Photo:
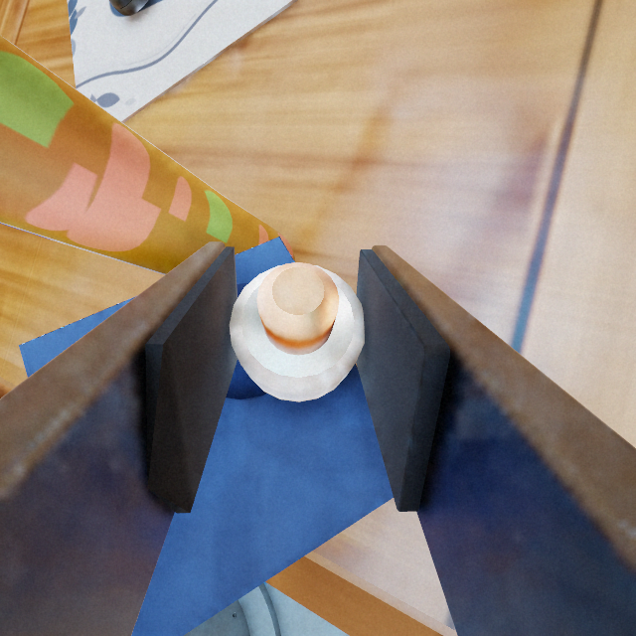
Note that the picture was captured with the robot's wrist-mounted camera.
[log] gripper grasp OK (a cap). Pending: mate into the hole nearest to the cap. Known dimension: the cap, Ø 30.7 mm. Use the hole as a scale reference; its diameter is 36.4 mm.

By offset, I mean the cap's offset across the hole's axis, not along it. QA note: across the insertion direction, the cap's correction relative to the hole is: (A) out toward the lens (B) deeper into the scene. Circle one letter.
B

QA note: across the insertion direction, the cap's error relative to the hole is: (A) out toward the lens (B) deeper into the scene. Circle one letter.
A

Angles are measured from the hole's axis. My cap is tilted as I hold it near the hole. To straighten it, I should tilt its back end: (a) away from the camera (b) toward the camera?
a

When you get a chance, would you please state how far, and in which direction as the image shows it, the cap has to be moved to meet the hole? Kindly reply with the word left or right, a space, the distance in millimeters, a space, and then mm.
left 14.8 mm

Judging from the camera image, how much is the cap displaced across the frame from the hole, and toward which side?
14.8 mm toward the right
